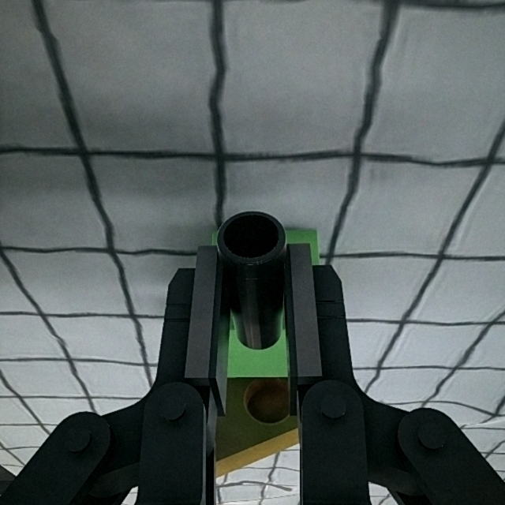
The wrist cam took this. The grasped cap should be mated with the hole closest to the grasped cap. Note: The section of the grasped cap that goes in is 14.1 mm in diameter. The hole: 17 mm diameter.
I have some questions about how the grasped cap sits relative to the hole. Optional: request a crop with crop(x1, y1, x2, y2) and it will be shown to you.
crop(120, 170, 390, 440)
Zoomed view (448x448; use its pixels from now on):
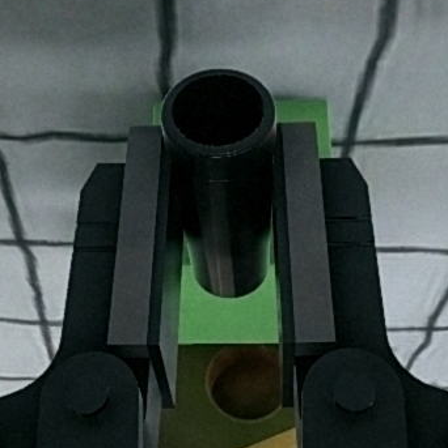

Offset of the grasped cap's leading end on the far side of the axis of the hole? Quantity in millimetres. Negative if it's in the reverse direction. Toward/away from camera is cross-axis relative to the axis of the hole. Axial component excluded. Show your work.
Leading end at (230, 265), hole at (248, 380)
Gap along the axis ≈ 45.0 mm
Pushed straight in, it lands at (237, 362)
Its miss has a component of 18.5 px away from the camera
Scale that way ≈ 4.47 px/mm
Offset = 18.5 / 4.47 = 4.1 mm
Answer: 4.1

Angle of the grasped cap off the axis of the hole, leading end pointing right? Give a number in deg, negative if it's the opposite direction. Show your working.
Leading end at (230, 265)
30 mm back along its center line: (222, 165)
If it were straight, that would be at (224, 172)
The difference has a component of 1.7 px left
At about 6.66 px/mm, that's 1.7 / 6.66 = 0.3 mm
Its tail end leans asin(0.3 / 30) = 1° that way, so its leading end points right
Answer: 1

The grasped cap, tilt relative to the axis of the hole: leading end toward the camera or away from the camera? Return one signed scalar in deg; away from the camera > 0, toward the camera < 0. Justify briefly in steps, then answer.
Leading end at (230, 265)
30 mm back along its center line: (222, 165)
If it were straight, that would be at (224, 172)
The difference has a component of 6.5 px away from the camera
At about 5.53 px/mm, that's 6.5 / 5.53 = 1.2 mm
Its tail end leans asin(1.2 / 30) = 2° that way, so its leading end points toward the camera
Answer: -2

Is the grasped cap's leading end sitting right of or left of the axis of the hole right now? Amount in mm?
Left, 2.2 mm

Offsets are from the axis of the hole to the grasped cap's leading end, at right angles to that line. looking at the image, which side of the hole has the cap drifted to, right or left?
left
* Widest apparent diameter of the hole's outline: 80 px
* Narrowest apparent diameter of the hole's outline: 76 px
